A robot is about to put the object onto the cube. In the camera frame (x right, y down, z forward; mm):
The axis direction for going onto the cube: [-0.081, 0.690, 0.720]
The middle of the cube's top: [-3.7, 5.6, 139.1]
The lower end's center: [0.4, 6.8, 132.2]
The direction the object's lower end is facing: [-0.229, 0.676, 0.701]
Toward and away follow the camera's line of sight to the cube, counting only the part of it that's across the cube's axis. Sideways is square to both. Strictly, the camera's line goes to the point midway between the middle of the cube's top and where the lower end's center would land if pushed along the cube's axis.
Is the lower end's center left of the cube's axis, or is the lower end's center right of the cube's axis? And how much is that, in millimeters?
4 mm right

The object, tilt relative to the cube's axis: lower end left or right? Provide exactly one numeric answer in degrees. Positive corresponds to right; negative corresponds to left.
-9

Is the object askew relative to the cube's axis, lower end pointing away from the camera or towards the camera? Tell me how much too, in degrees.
1 degree towards

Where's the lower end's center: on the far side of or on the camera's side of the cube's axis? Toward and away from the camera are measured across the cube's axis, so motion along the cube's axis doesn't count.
Camera's side
